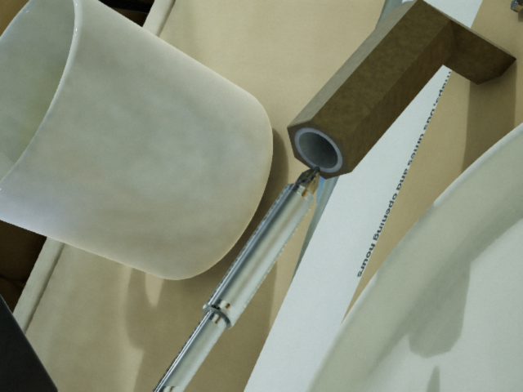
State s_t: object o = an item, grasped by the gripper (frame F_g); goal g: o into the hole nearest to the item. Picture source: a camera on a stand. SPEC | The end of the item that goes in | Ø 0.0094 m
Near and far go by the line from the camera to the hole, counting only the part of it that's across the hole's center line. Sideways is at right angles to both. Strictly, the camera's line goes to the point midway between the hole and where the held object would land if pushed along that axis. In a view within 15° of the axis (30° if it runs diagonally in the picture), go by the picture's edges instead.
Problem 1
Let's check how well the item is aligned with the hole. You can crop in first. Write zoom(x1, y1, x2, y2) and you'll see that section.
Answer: zoom(220, 60, 400, 240)
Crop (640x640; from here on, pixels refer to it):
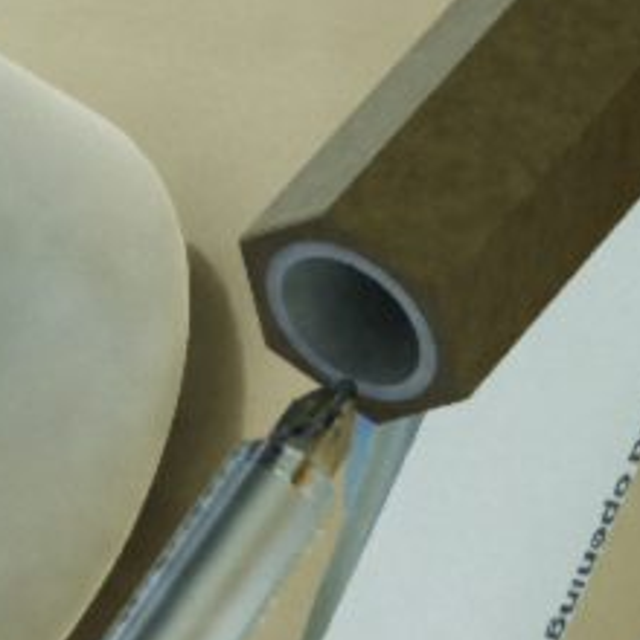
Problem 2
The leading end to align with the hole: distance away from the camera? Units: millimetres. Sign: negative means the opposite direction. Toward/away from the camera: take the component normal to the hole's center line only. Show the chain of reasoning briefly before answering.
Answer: Leading end at (351, 381), hole at (350, 321)
Gap along the axis ≈ 5.6 mm
Pushed straight in, it lands at (390, 336)
Its miss has a component of 14.5 px nearer to the camera
Scale that way ≈ 7.42 px/mm
Offset = 14.5 / 7.42 = 2.0 mm
=> 2.0
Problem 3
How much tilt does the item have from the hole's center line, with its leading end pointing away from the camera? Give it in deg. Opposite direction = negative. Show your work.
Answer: Leading end at (351, 381)
20 mm back along its center line: (231, 559)
If it were straight, that would be at (210, 542)
The difference has a component of 0.6 px further from the camera
At about 7.21 px/mm, that's 0.6 / 7.21 = 0.1 mm
Its back end leans asin(0.1 / 20) = 0° that way
=> 0
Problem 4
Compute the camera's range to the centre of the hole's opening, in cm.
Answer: 54.7 cm
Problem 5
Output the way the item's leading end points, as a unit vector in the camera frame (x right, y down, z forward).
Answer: [0.47, -0.69, 0.55]
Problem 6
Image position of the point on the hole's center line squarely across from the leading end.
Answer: (311, 365)
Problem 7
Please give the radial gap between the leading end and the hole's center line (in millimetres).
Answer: 3.7 mm
